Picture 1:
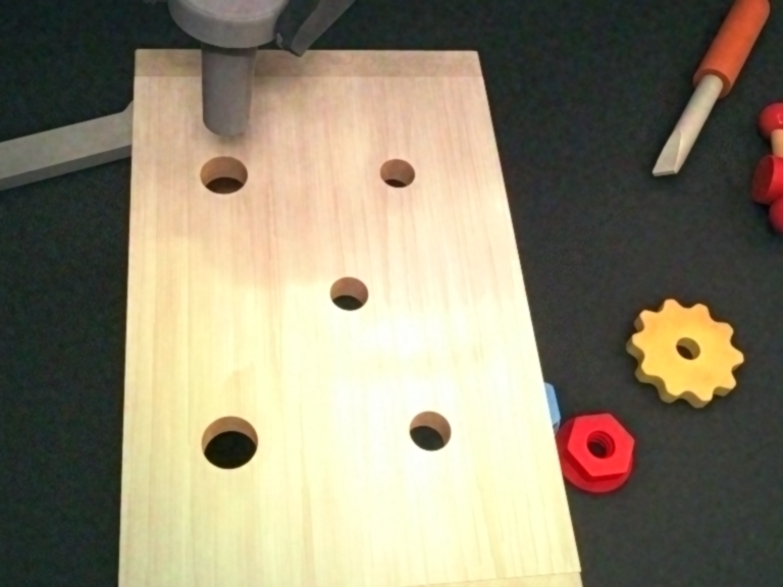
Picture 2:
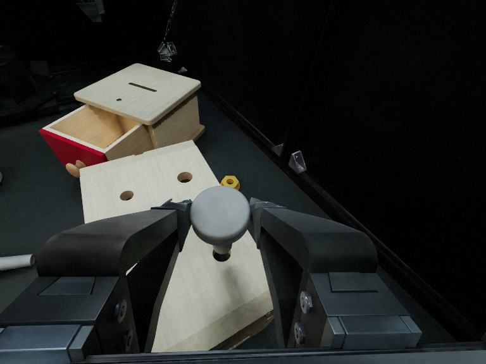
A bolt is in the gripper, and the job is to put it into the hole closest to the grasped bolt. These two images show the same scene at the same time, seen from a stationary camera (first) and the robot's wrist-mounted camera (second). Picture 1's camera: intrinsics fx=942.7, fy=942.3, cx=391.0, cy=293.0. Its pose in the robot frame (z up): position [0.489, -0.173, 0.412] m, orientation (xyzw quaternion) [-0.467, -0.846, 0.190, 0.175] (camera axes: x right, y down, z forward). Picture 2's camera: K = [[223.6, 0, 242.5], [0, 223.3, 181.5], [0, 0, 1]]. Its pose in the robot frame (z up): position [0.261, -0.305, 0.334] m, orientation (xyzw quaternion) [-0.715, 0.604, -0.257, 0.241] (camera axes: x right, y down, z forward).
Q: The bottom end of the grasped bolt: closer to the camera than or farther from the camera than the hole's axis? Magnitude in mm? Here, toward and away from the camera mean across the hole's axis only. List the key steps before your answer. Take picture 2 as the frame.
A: Picture 2: bottom at (222, 244), hole at (221, 252)
Picture 1: bottom at (226, 119), hole at (224, 174)
Let g be the gap along the axis, d the offset away from picture 2's camera, and s the offset to the right in picture 2
s ≈ 0.3 mm
In picture 2 it looks 5.6 mm out along the axis: 0.4 g + 0.92 d = 5.6
In picture 1 it looks 17.1 mm out along the axis: 0.59 g - 0.72 d + 0.37 s = 17.1
Solving: g = 23.7 mm, d = -4.2 mm
Answer: closer, 4.2 mm

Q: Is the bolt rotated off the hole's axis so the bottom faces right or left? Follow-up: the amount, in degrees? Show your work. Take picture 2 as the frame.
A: Bottom at (222, 244)
50 mm back along its center line: (220, 213)
If it were straight, that would be at (223, 206)
The difference has a component of 2.3 px left
At about 1.74 px/mm, that's 2.3 / 1.74 = 1.3 mm
Its top leans asin(1.3 / 50) = 1° that way, so its bottom points right
Answer: right, 1°

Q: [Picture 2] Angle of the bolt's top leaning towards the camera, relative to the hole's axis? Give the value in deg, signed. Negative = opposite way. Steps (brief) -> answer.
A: If it were straight, the bolt would be seen about 25° from end-on
It's seen about 20° from end-on
Its top leans 25 - 20 = 5° closer to the camera, so its bottom points farther from the camera
Answer: 5
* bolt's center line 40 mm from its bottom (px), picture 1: (230, 20)
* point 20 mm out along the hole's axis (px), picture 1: (221, 137)
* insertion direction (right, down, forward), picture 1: [-0.12, 0.49, 0.87]
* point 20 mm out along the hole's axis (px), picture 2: (222, 241)
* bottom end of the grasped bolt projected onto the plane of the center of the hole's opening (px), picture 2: (222, 257)
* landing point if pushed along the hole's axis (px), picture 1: (228, 165)
